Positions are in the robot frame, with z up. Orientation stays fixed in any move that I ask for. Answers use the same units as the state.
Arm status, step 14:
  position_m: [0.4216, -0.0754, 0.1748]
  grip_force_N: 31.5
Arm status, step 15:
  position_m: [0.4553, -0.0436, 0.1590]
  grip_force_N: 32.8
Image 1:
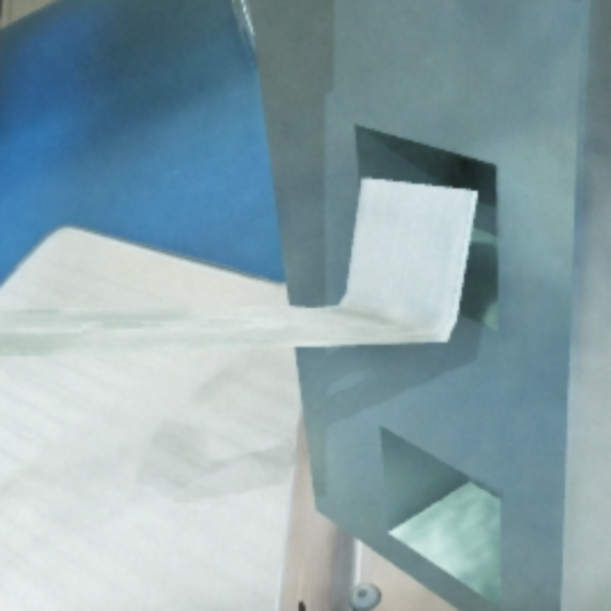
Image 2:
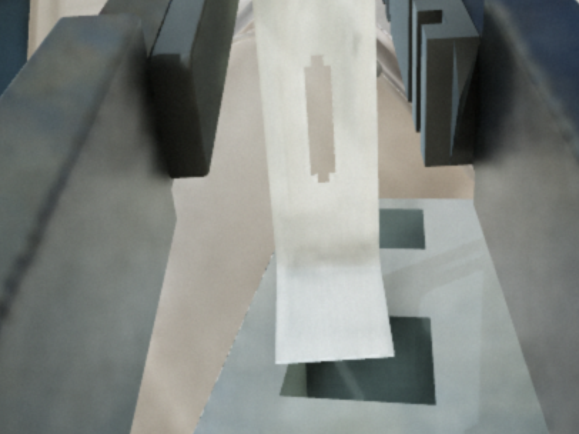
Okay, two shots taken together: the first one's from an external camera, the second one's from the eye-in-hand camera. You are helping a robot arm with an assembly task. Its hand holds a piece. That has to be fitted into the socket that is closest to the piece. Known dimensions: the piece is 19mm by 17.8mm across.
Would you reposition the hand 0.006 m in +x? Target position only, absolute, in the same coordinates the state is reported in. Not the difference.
[0.4613, -0.0436, 0.1590]
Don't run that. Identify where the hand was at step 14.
[0.4216, -0.0754, 0.1748]
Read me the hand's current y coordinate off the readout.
-0.0436 m
